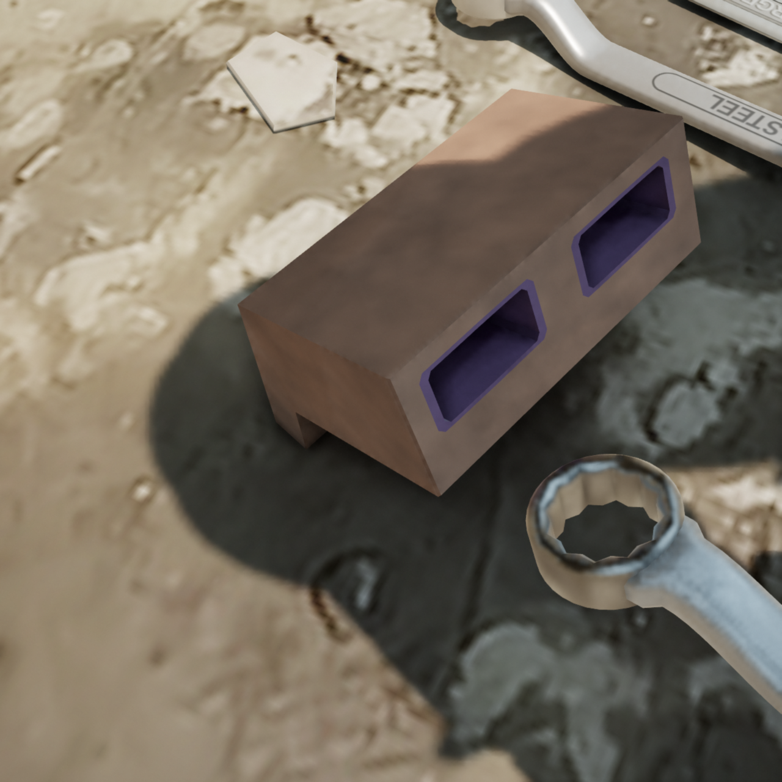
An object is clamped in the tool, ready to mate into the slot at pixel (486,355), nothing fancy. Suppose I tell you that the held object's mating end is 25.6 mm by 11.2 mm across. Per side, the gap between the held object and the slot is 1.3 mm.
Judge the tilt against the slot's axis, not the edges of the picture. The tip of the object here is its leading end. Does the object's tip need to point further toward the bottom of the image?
Yes
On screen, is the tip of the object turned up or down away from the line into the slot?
up
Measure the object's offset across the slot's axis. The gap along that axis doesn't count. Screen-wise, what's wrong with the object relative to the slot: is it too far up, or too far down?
It's too far down on the screen.
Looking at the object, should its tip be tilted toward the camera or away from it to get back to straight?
away
